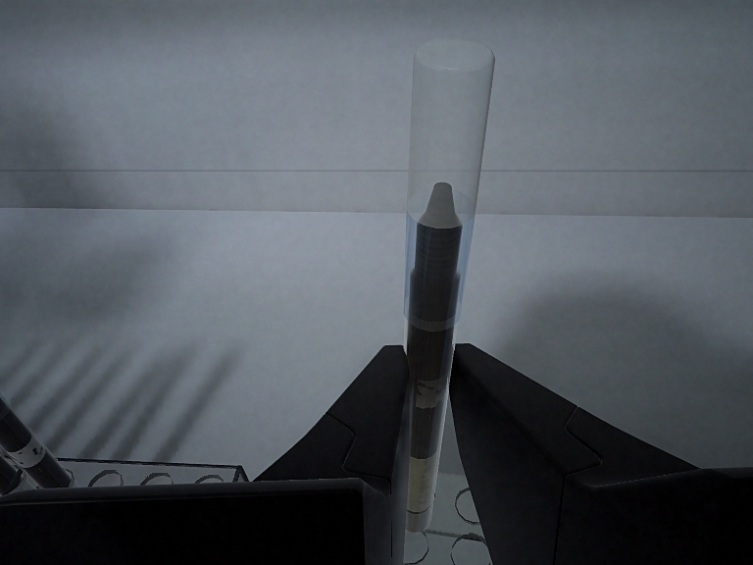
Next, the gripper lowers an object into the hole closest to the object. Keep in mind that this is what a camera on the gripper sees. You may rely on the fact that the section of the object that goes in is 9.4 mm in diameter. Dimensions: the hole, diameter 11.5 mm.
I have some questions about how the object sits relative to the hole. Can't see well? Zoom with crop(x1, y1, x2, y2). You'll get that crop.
crop(360, 405, 520, 565)
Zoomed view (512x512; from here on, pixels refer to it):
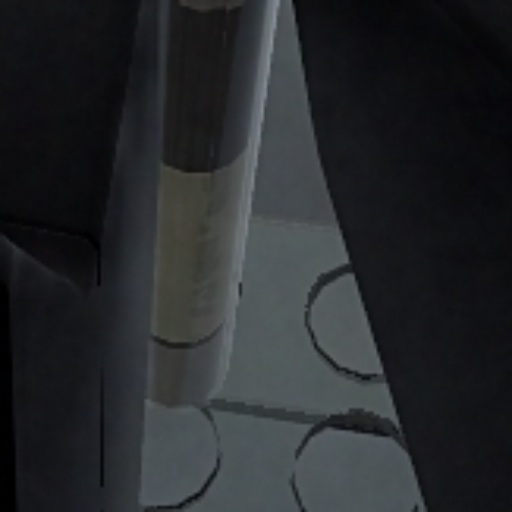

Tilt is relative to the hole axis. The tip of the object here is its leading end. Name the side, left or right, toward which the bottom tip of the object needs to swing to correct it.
right

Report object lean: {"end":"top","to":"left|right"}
{"end":"top","to":"right"}
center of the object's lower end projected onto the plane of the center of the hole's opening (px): (185, 447)

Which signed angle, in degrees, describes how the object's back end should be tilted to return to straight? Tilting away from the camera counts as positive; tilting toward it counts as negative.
+2.7°

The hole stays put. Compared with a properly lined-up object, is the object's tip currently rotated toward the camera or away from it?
The tip is rotated 2.7° away from the camera.
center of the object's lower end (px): (174, 359)
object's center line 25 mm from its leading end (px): (186, 225)
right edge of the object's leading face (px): (228, 354)
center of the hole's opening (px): (157, 443)
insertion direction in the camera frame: [0.10, 0.74, 0.66]
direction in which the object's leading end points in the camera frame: [0.01, 0.72, 0.70]
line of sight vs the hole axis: 23.1 deg

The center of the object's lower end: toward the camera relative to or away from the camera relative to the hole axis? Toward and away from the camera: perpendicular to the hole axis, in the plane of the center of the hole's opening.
toward

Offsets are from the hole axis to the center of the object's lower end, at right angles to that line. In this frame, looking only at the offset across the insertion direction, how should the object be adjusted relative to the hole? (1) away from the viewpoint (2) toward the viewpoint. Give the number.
1
